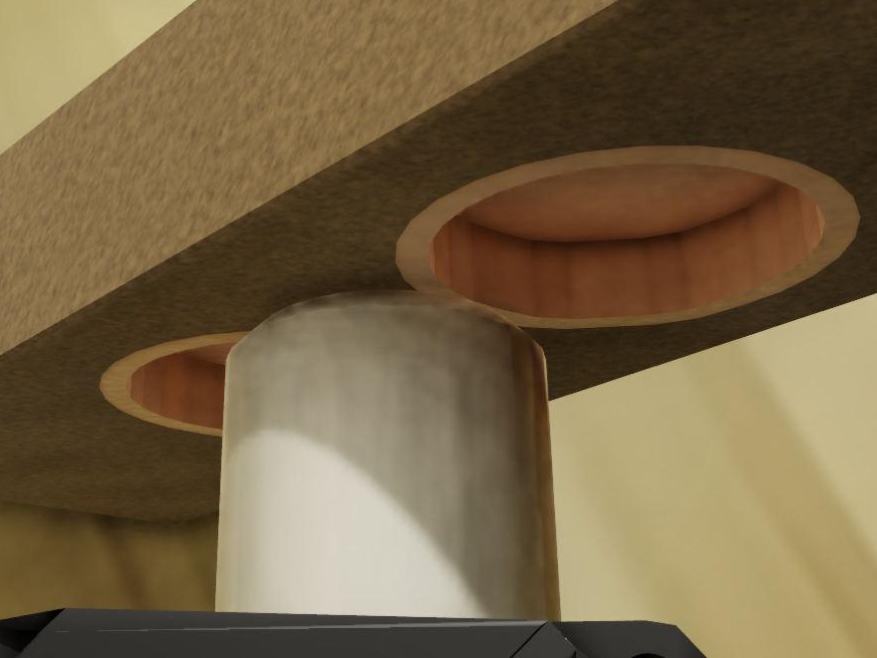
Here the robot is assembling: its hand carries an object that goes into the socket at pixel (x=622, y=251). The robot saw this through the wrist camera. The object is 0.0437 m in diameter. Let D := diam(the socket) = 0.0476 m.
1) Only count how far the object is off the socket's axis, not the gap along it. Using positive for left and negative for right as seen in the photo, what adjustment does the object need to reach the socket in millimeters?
-31 mm

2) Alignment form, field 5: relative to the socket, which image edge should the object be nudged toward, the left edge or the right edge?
Right edge

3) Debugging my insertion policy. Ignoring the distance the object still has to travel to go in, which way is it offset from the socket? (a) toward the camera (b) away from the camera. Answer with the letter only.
b

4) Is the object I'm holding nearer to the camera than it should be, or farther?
It's farther than it should be.

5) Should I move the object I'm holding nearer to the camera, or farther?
I should move it nearer.
